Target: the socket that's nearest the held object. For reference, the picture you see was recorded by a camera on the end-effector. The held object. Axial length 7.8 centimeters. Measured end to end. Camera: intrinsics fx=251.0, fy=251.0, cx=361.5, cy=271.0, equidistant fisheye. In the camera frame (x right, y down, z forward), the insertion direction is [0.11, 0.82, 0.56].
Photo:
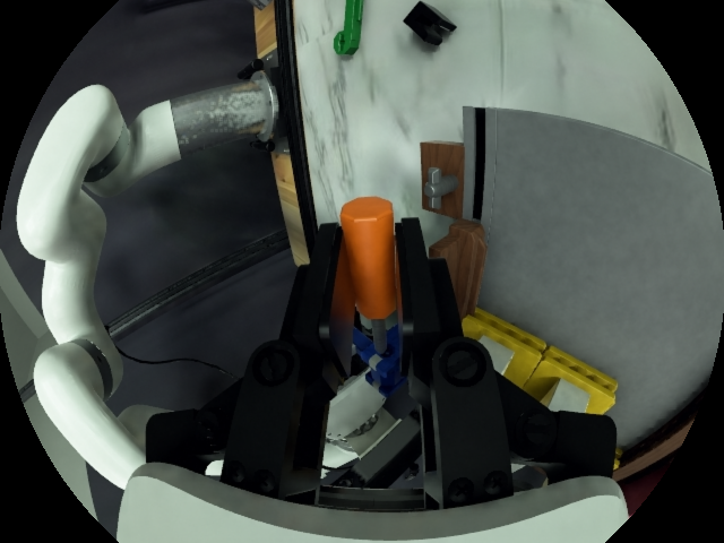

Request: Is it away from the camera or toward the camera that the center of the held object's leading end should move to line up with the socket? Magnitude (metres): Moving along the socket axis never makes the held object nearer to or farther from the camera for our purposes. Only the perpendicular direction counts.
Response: Away, 0.0018 m
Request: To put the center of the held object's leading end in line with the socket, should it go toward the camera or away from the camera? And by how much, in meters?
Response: Away, 0.0018 m
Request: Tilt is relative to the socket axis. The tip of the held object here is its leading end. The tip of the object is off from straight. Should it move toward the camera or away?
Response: toward
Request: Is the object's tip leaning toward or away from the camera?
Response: It's leaning away from the camera.
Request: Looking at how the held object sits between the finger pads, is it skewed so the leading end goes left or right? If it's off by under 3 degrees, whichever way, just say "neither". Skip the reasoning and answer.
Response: neither
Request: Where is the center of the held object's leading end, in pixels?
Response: x=381, y=351
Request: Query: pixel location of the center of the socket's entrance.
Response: x=386, y=350
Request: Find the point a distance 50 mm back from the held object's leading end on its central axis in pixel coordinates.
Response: x=374, y=278
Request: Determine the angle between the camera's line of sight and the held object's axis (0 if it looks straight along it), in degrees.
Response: 30.8 degrees
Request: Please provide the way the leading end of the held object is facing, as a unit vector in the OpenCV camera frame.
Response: [0.11, 0.75, 0.65]
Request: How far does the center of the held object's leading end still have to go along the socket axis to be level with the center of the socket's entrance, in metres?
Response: 0.0021 m
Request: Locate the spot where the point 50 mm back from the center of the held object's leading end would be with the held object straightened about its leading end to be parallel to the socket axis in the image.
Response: x=373, y=268
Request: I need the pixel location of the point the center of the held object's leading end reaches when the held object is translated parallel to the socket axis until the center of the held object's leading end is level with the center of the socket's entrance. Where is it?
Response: x=381, y=353
